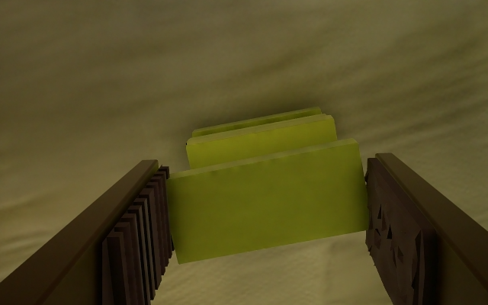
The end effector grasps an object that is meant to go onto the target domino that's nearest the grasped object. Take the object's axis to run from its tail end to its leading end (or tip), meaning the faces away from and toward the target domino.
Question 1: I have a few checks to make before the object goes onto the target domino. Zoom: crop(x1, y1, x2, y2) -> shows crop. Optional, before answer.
crop(110, 20, 390, 300)
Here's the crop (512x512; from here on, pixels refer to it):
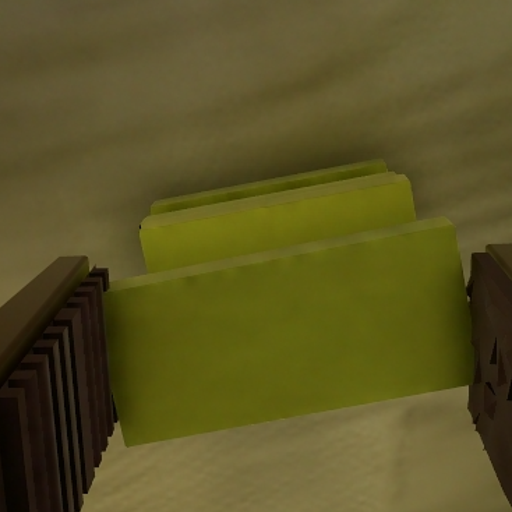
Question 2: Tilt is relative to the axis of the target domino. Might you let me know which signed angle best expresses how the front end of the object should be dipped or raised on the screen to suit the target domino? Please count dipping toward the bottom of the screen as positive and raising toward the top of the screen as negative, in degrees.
-2°
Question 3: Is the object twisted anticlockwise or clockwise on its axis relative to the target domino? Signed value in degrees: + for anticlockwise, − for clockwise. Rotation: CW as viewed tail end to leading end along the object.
1
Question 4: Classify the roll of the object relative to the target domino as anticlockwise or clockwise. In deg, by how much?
1° anticlockwise
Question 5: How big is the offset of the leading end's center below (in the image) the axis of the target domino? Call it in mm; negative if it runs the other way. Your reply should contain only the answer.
-0.4
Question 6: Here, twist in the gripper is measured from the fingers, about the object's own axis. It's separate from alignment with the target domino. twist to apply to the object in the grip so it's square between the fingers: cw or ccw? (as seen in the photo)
cw
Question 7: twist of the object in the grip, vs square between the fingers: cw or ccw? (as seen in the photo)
ccw
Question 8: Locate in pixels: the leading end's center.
(285, 324)
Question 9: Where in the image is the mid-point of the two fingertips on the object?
(287, 335)
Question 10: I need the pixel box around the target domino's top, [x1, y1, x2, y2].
[136, 178, 430, 346]
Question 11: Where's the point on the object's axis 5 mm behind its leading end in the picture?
(285, 334)
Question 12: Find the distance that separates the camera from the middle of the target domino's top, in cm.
15.5 cm
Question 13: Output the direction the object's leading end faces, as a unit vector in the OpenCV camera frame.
[0.05, -0.18, 0.98]
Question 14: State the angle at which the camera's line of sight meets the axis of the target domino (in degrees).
14
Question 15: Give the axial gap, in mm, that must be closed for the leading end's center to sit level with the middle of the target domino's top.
Unclear from nearly end-on: probably 29 to 45 mm. A look from the side would settle it.
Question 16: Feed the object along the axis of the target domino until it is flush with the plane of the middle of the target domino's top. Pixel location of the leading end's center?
(284, 261)
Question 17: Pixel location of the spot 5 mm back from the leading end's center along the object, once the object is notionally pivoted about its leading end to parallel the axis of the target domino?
(285, 336)
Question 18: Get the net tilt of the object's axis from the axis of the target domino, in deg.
2
